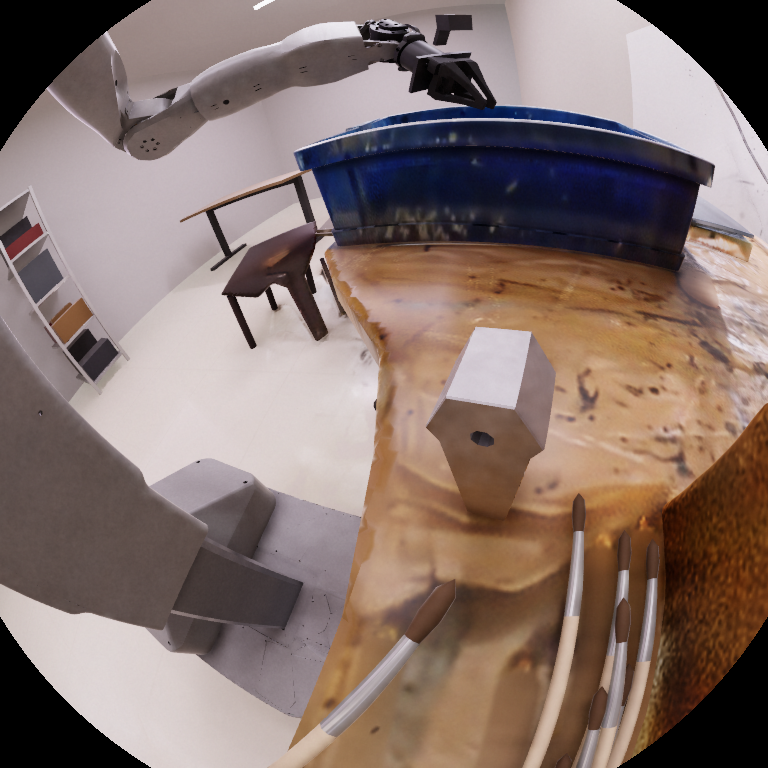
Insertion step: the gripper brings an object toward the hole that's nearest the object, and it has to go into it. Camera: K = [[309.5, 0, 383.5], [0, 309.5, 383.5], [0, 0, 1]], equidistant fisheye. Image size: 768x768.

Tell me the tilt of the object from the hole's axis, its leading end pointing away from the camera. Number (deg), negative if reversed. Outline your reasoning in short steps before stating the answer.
If it were straight, the object would be seen about 83° from end-on
It's seen about 89° from end-on
Its rear end leans 89 - 83 = 6° further from the camera, so its leading end points nearer to the camera
=> -6
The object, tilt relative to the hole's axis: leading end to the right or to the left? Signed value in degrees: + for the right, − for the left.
9
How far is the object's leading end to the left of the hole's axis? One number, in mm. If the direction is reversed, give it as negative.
-6.3
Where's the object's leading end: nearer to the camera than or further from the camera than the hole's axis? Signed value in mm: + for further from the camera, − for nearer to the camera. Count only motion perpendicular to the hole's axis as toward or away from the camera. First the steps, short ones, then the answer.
Leading end at (455,578), hole at (482,439)
Gap along the axis ≈ 34.6 mm
Pushed straight in, it lands at (498,461)
Its miss has a component of 16.1 px further from the camera
Scale that way ≈ 1.88 px/mm
Offset = 16.1 / 1.88 = 8.6 mm
=> 8.6
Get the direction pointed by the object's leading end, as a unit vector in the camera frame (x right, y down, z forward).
[0.56, -0.72, 0.41]
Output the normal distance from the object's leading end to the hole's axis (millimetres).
10.6 mm
